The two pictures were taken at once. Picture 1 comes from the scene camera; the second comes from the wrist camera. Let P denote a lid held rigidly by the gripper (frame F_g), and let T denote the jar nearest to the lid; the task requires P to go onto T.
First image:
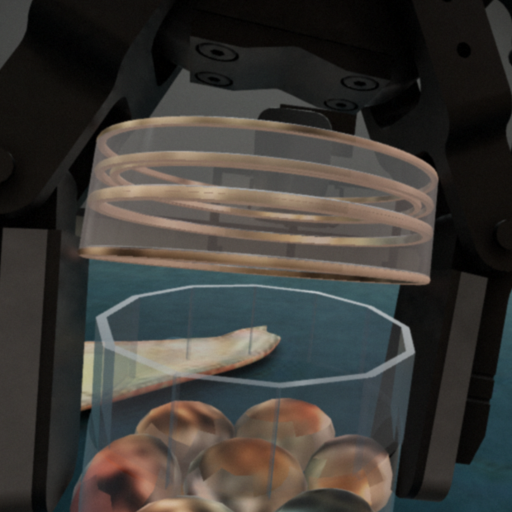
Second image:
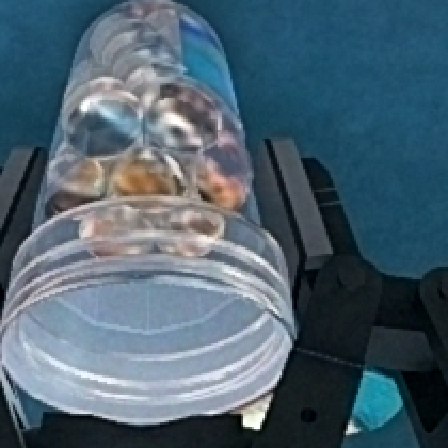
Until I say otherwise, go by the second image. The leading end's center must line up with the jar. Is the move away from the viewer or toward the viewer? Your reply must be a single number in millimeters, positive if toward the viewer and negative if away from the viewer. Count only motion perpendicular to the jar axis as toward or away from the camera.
+4.7
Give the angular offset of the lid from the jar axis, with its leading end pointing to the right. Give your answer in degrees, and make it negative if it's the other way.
+1
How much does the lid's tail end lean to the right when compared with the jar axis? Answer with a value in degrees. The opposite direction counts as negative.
-1
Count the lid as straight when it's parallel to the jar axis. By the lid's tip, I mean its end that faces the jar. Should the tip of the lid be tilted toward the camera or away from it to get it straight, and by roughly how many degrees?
Away from the camera, 14°
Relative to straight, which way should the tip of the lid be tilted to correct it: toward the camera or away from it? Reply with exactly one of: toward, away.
away
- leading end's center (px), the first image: (263, 272)
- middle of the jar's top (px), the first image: (264, 322)
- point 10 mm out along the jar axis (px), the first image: (270, 261)
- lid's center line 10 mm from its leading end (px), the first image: (269, 213)
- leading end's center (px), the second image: (149, 289)
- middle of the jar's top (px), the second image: (146, 249)
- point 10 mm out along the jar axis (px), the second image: (147, 280)
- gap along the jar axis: 7.1 mm
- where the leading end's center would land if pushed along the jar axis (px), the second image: (149, 267)
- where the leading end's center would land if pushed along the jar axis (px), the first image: (260, 313)
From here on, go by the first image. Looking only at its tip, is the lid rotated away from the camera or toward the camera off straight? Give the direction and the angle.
Toward the camera, 14°
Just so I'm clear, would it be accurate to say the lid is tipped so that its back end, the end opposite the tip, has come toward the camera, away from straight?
No
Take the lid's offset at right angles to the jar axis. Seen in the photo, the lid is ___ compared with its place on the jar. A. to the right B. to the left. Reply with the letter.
B
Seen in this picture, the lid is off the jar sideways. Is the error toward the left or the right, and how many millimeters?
Toward the left, 0.9 mm
